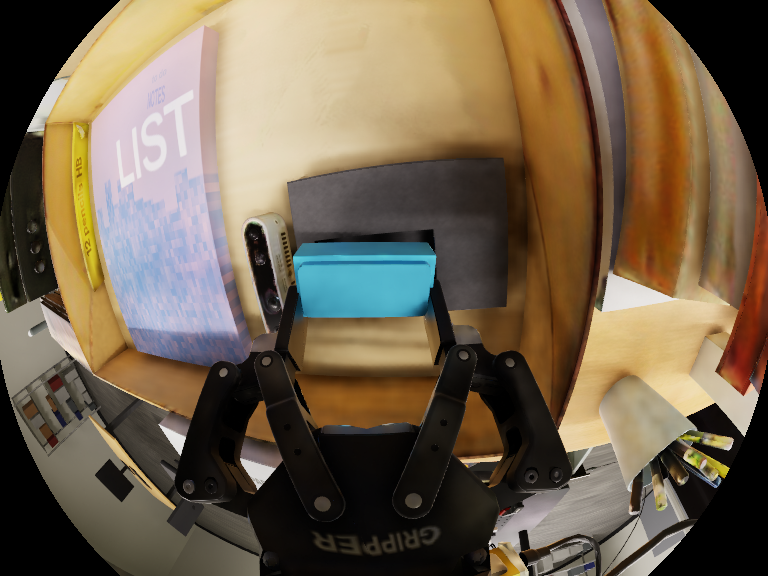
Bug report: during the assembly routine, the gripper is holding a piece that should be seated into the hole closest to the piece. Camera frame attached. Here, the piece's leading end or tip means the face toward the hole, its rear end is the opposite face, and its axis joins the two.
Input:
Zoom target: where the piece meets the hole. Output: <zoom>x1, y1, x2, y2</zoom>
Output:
<zoom>210, 190, 460, 440</zoom>
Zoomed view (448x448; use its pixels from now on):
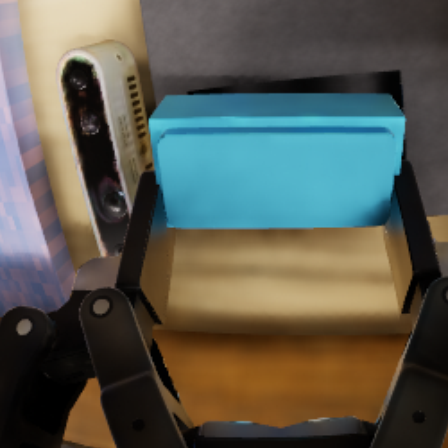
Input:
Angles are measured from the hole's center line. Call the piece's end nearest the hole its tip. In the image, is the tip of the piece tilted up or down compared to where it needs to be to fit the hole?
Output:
up
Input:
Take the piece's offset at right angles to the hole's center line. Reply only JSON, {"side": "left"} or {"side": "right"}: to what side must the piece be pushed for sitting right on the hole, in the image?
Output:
{"side": "right"}
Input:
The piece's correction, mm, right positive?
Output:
3 mm
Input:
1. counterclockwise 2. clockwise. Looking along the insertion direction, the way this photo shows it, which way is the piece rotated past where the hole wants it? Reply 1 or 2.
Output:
2
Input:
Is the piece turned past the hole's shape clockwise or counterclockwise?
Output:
clockwise
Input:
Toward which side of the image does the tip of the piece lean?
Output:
Left
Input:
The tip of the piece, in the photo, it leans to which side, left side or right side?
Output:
left
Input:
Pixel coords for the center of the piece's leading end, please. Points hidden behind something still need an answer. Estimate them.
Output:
(278, 145)
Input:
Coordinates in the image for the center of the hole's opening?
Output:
(296, 136)
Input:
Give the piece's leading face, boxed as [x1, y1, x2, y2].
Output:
[165, 93, 390, 193]
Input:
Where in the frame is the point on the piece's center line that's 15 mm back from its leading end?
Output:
(277, 168)
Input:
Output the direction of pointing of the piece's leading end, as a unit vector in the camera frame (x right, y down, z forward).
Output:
[-0.05, -0.45, 0.89]
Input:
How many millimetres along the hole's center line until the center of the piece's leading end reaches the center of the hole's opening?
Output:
13 mm
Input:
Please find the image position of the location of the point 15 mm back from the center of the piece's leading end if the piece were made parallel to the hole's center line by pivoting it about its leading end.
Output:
(266, 161)
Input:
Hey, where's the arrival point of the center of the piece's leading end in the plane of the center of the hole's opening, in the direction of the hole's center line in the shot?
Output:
(286, 133)
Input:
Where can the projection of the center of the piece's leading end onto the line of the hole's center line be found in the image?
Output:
(288, 148)
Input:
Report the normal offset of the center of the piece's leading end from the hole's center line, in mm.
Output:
3
